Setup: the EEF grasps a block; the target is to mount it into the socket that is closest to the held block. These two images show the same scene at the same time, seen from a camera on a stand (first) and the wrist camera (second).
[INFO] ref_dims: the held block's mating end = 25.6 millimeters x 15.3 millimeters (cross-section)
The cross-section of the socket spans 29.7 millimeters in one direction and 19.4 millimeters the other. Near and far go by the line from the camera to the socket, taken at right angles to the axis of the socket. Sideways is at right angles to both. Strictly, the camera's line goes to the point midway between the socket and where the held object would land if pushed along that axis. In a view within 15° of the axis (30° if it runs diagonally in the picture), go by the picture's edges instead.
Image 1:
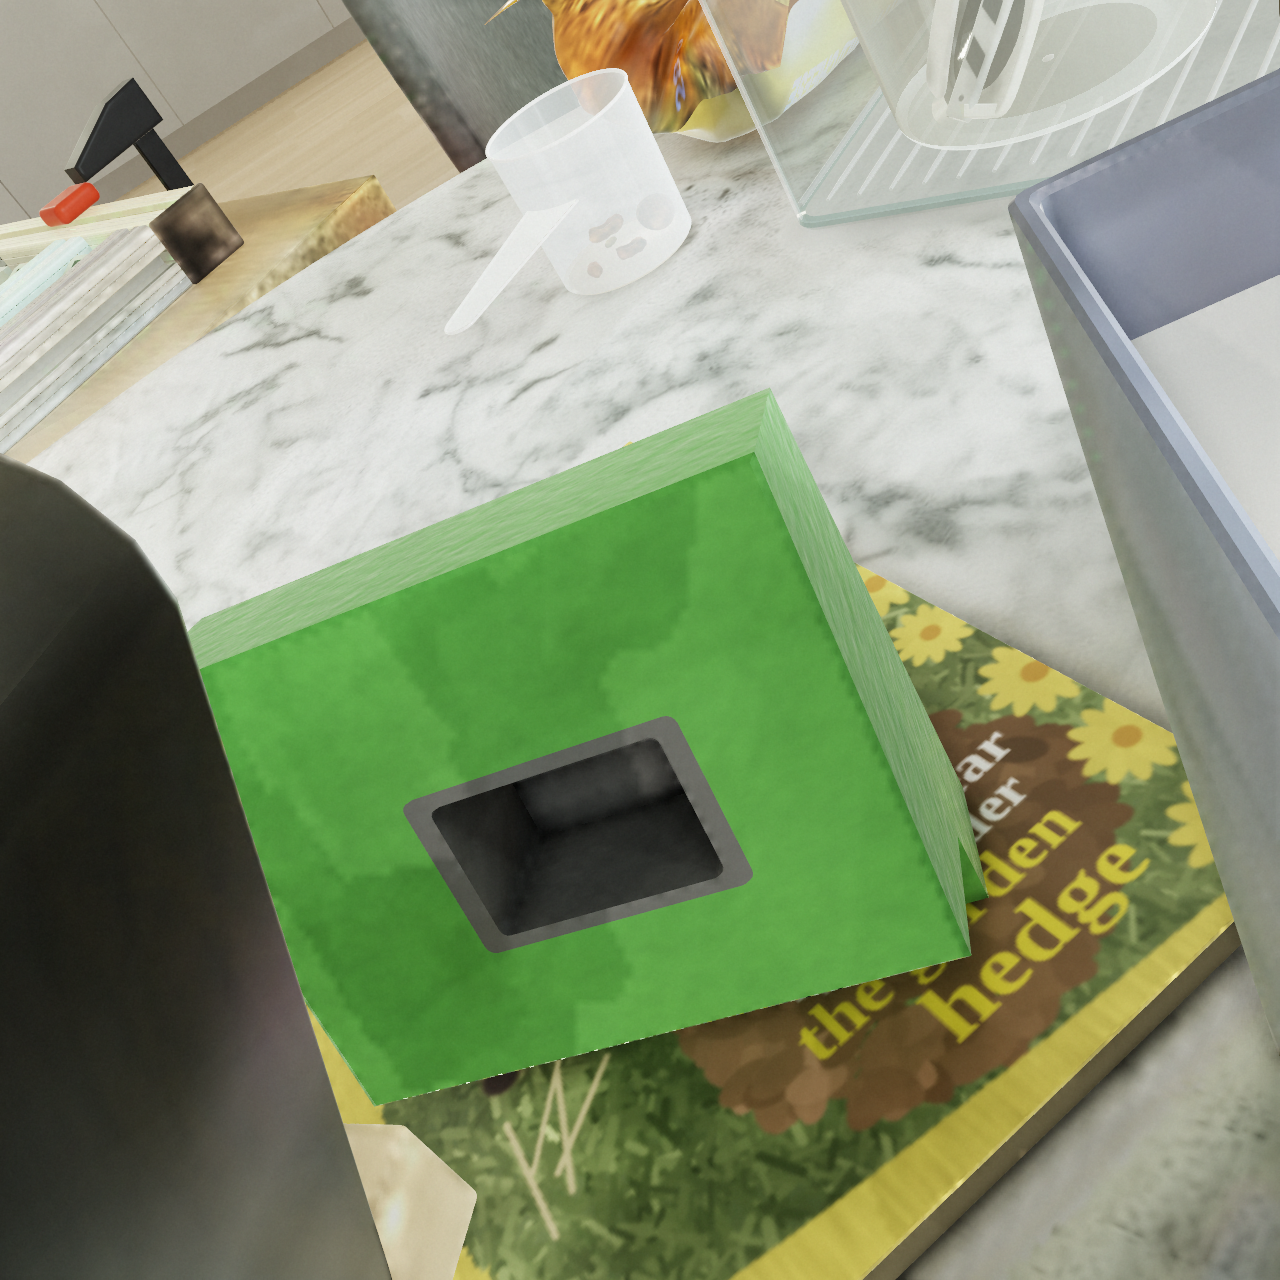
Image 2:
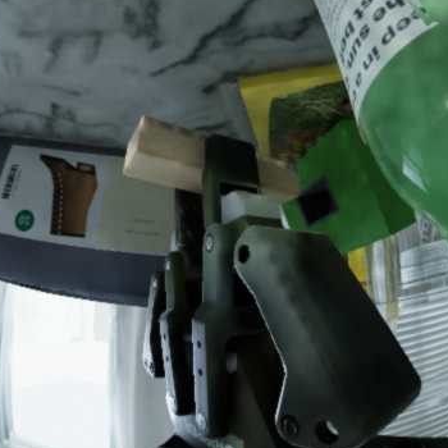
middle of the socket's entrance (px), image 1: [576, 842]
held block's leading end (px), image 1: [338, 1154]
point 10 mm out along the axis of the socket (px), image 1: [558, 894]
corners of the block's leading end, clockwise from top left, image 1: [196, 1116], [407, 1121], [481, 1192], [279, 1181]
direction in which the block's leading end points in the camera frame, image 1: [0.20, -0.72, 0.67]
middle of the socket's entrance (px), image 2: [315, 203]
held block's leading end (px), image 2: [283, 188]
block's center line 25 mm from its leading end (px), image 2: [240, 177]
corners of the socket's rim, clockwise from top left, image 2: [297, 197], [322, 178], [335, 209], [308, 225]
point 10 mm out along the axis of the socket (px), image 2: [302, 206]
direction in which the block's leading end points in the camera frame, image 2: [0.87, 0.23, 0.44]
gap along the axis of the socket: 35 mm
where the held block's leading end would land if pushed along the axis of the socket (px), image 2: [332, 178]
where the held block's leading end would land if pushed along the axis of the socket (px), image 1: [439, 934]
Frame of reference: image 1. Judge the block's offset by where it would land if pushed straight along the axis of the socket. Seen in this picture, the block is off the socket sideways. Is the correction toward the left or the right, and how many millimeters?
Toward the right, 11 mm
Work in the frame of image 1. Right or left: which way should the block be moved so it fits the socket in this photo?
right
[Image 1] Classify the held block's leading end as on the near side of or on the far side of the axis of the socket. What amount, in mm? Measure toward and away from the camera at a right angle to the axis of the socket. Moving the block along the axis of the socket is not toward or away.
20 mm to the far side
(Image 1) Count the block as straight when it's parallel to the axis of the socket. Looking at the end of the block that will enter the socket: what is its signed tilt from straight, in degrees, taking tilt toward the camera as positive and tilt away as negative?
21°
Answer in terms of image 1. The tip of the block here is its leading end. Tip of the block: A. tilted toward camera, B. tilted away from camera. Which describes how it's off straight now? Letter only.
A
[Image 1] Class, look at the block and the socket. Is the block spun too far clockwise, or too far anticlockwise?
clockwise
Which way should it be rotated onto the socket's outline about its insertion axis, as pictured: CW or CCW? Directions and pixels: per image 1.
CCW
